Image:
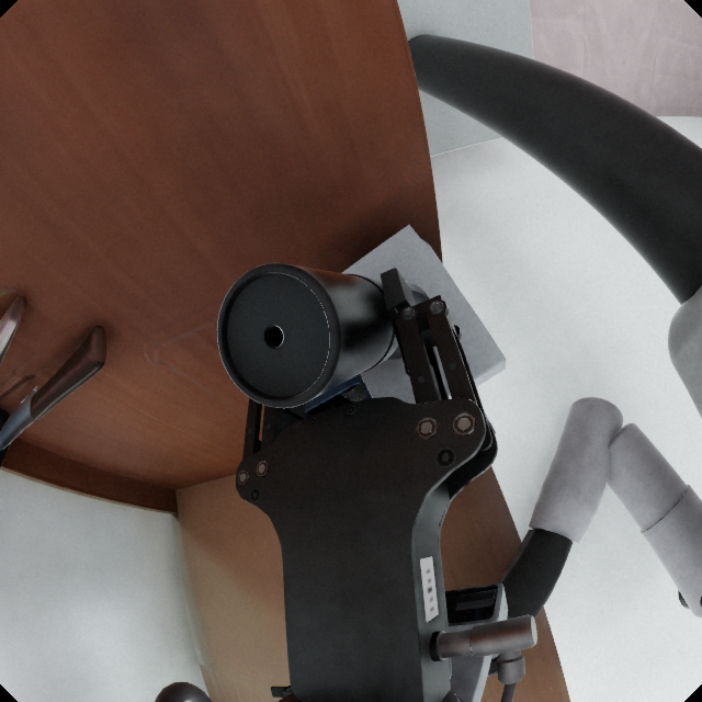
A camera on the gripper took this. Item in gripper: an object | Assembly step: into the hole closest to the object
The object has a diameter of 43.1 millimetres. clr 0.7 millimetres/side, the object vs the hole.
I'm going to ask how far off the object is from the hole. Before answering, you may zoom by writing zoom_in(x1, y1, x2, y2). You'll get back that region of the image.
zoom_in(190, 180, 470, 460)
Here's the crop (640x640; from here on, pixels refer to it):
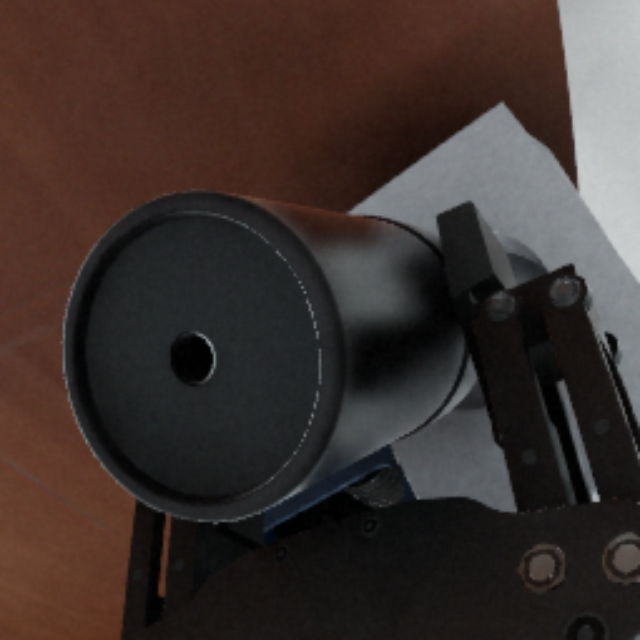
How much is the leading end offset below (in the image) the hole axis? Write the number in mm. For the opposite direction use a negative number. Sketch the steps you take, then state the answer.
Leading end at [387, 326], hole at [466, 317]
Gap along the axis ≈ 27.2 mm
Pushed straight in, it lands at [434, 355]
Its miss has a component of 34.0 px toward the bottom of the picture
Scale that way ≈ 4.07 px/mm
Offset = 34.0 / 4.07 = 8.4 mm
Answer: +8.4
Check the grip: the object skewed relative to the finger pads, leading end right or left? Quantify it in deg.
left, 1°
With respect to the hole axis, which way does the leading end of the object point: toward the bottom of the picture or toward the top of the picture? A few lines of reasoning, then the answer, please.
Leading end at [387, 326]
50 mm back along its center line: [278, 344]
If it were straight, that would be at [250, 246]
The difference has a component of 97.3 px toward the bottom of the picture
At about 6.41 px/mm, that's 97.3 / 6.41 = 15.2 mm
Its back end leans asin(15.2 / 50) = 18° that way, so its leading end points toward the top of the picture
Answer: up
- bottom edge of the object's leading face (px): [398, 430]
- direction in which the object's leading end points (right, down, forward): [0.34, -0.13, 0.93]
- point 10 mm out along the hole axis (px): [452, 305]
